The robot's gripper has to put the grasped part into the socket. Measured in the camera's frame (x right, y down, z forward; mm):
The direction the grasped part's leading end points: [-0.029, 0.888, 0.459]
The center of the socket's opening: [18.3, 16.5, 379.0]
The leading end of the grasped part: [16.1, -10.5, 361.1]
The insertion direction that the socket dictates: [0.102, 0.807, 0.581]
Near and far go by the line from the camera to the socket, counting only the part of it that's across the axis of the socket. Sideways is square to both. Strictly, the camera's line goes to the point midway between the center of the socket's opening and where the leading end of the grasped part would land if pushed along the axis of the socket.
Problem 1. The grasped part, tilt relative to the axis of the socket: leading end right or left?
Left
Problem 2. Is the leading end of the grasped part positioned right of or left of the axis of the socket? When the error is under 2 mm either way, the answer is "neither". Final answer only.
neither
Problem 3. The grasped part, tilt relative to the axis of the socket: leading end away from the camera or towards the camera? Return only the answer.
Towards
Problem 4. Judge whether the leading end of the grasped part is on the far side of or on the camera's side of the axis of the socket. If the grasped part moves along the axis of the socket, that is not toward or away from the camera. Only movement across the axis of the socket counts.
Far side
